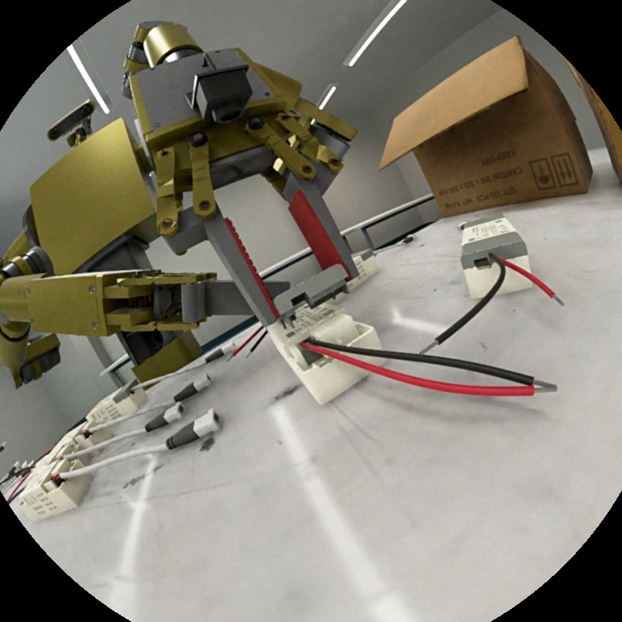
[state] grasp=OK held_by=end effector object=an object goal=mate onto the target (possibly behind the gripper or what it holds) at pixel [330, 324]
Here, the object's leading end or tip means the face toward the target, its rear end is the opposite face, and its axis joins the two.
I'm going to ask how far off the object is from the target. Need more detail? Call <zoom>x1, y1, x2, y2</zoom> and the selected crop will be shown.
<zoom>260, 280, 360, 380</zoom>
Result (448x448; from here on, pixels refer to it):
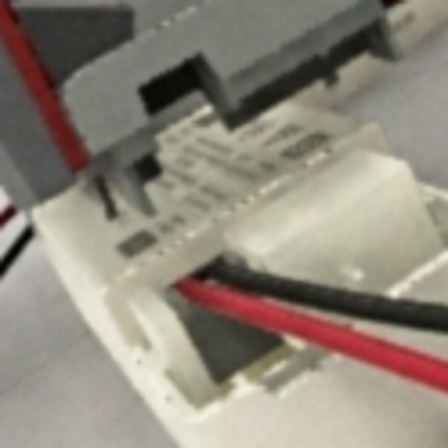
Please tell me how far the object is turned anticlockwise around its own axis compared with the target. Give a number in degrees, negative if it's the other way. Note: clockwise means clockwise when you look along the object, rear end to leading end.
4
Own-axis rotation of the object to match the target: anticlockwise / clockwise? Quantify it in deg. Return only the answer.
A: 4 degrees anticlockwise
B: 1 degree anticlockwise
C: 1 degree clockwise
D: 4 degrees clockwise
D
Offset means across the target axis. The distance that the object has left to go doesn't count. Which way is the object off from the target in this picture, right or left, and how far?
Left, 3.6 mm
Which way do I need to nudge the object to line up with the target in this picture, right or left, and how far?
Right, 3.6 mm
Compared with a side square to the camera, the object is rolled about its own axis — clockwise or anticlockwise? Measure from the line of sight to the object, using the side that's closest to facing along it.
Anticlockwise
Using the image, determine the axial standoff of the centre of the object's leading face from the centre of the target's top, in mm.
6.3 mm
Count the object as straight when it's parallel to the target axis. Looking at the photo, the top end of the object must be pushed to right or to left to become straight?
right
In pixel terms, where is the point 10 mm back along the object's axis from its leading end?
(212, 72)
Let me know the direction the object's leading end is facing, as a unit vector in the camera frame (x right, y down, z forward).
[0.49, 0.87, 0.07]
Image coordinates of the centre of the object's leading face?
(253, 145)
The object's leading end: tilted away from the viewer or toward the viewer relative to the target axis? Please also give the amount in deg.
Toward, 10 degrees
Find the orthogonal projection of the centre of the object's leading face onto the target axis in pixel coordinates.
(289, 150)
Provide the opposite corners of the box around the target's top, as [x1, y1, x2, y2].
[220, 147, 410, 256]
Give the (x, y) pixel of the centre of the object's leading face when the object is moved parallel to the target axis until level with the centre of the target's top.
(275, 191)
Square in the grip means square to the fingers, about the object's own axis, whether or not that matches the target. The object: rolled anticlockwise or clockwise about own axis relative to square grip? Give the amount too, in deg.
0 degrees
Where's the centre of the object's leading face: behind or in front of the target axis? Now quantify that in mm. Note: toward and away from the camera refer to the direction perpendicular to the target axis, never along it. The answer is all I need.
Behind, 8.4 mm
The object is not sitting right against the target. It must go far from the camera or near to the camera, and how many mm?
Near to the camera, by 8.4 mm.
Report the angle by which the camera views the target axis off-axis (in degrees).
71 degrees
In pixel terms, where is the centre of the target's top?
(313, 198)
